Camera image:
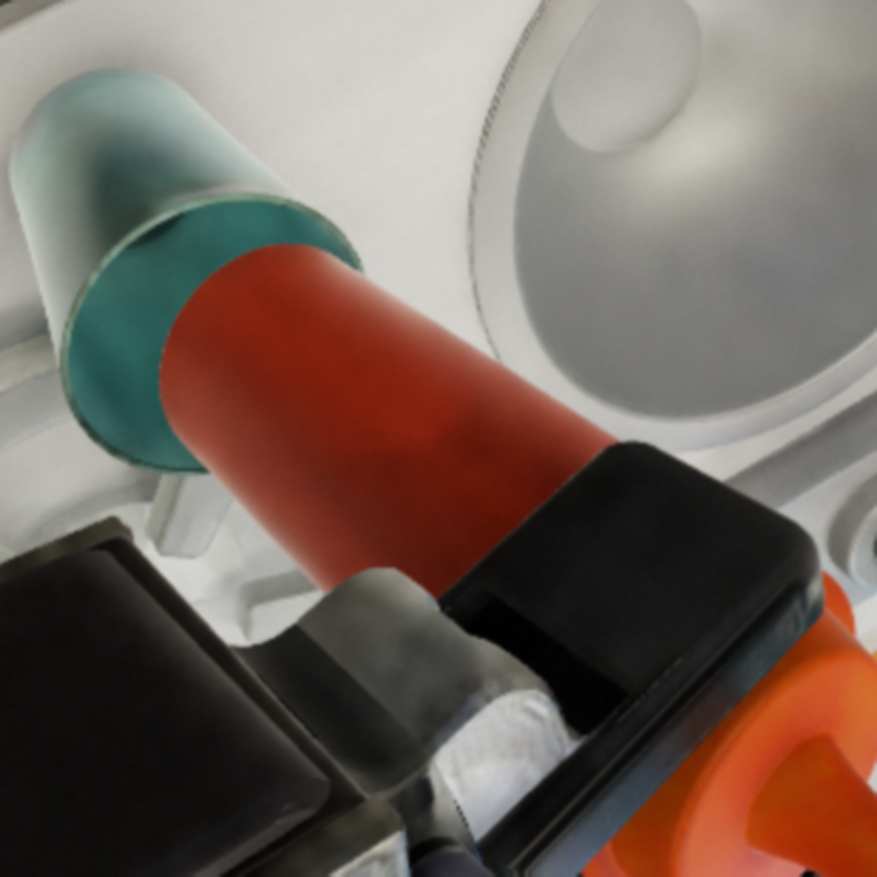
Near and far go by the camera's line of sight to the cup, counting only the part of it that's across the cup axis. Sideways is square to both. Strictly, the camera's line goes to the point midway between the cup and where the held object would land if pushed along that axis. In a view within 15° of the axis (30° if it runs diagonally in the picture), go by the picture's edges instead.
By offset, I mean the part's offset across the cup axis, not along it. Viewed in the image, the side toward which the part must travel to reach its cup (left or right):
Left

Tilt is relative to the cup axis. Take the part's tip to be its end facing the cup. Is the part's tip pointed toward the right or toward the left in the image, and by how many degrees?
Toward the left, 11°

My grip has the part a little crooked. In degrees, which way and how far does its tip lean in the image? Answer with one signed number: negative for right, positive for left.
11°

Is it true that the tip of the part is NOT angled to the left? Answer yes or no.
no
